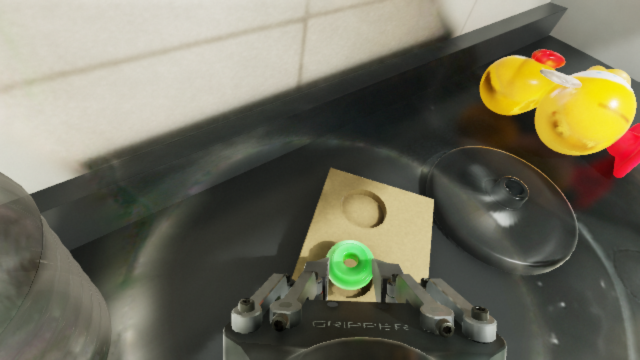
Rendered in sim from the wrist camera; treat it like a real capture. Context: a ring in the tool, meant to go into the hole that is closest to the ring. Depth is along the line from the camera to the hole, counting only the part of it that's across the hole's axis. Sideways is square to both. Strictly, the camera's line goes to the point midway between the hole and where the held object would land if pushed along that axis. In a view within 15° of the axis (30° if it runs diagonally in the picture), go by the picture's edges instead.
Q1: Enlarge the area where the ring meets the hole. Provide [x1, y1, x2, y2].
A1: [280, 230, 390, 340]
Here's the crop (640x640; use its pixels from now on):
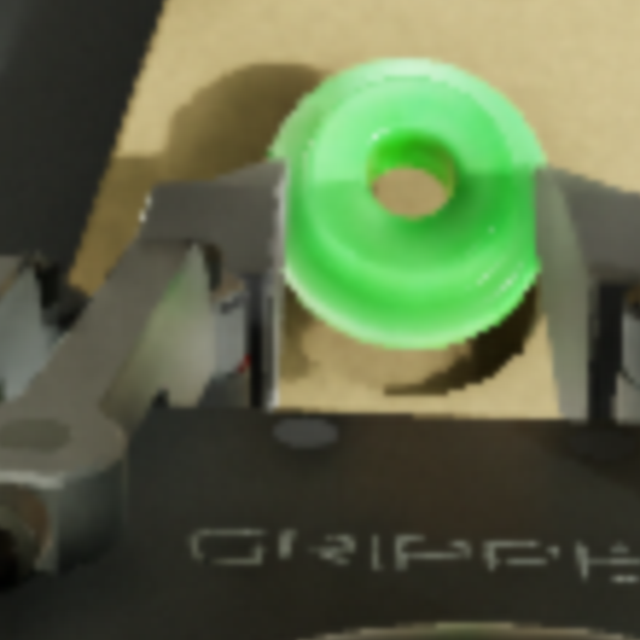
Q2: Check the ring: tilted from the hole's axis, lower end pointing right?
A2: Yes
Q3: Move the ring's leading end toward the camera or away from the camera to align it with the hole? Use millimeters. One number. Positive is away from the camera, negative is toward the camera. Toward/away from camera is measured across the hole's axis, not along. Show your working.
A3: Lower end at (406, 208), hole at (399, 239)
Gap along the axis ≈ 13.1 mm
Pushed straight in, it lands at (383, 255)
Its miss has a component of 21.3 px toward the camera
Scale that way ≈ 7.44 px/mm
Offset = 21.3 / 7.44 = 2.9 mm
Final answer: 2.9
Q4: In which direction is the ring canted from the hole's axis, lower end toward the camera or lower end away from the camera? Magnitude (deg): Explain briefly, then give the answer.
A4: Lower end at (406, 208)
10 mm back along its center line: (409, 179)
If it were straight, that would be at (425, 169)
The difference has a component of 15.2 px toward the camera
At about 7.85 px/mm, that's 15.2 / 7.85 = 1.9 mm
Its top leans asin(1.9 / 10) = 11° that way, so its lower end points away from the camera
Final answer: Away, 11°
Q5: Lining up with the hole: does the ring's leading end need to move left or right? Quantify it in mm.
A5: Right, 0.9 mm
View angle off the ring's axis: 18°
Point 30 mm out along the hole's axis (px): (456, 124)
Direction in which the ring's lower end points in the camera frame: [0.04, 0.53, 0.85]
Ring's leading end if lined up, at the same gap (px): (422, 192)
